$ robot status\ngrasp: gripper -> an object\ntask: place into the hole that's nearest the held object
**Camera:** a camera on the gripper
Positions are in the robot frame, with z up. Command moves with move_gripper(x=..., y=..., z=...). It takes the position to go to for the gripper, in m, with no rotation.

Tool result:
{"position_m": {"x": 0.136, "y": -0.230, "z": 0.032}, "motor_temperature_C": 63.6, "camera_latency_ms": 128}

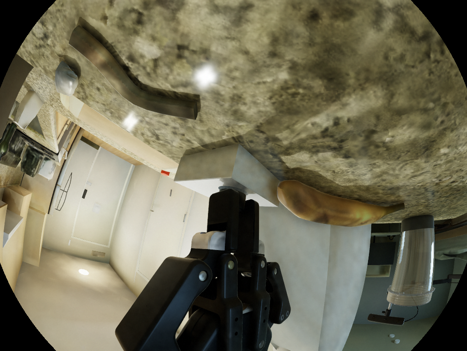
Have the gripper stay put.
move_gripper(x=0.136, y=-0.230, z=0.032)
